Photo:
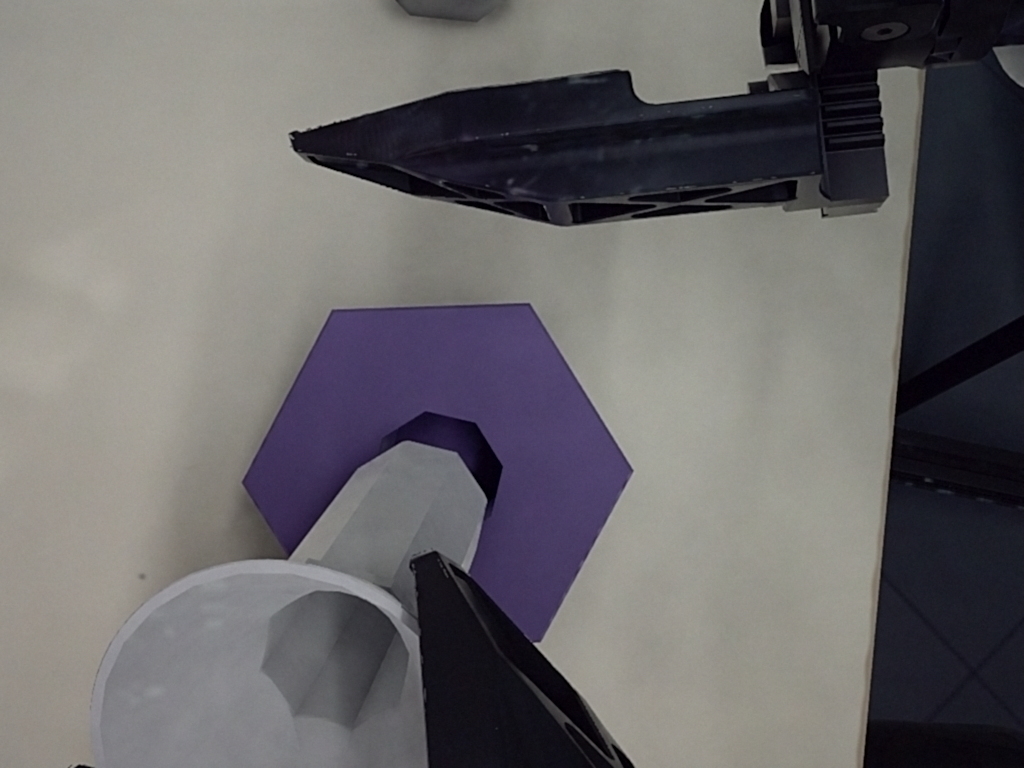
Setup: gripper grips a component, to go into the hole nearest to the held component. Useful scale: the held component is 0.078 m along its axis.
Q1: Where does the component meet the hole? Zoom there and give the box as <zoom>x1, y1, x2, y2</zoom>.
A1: <zoom>150, 298, 620, 768</zoom>
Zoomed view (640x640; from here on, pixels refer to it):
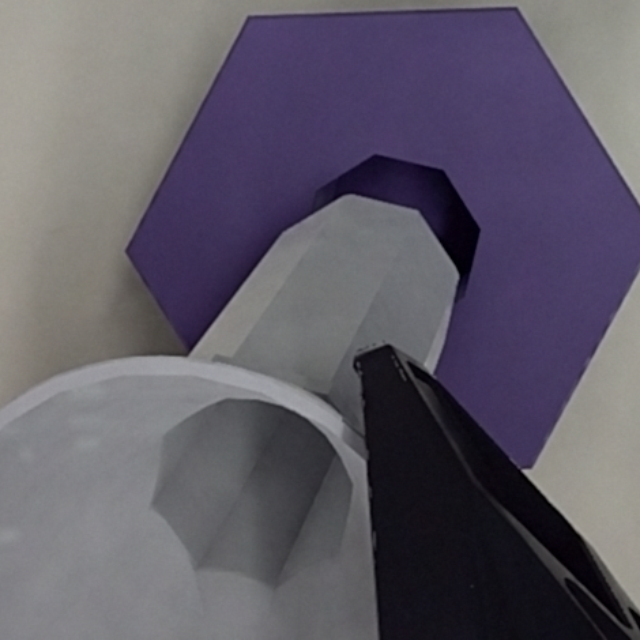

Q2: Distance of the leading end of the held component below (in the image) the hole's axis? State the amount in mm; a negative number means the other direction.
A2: 2.0

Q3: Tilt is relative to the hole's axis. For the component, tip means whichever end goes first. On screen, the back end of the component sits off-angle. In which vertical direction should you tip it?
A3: Up

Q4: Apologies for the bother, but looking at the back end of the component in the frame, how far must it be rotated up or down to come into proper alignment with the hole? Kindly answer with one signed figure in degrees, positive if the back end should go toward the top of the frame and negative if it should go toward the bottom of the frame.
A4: +11°

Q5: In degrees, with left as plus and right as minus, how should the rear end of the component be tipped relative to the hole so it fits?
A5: -5°

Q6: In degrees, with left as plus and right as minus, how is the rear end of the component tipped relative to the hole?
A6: +5°

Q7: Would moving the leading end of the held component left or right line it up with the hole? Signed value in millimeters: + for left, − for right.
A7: -1.0

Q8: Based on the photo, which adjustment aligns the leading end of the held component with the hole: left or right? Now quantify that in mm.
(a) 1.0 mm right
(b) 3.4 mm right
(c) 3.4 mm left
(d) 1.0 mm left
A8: a
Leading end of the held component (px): (369, 277)
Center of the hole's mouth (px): (390, 243)
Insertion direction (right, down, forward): [0.02, -0.05, 1.00]
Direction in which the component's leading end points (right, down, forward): [0.11, -0.24, 0.96]

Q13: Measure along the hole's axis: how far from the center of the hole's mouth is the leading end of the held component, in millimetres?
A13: Hard to tell from nearly end-on: roughly 10 to 33 mm. A side view would help.
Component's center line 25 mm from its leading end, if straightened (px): (346, 310)
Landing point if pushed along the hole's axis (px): (382, 258)
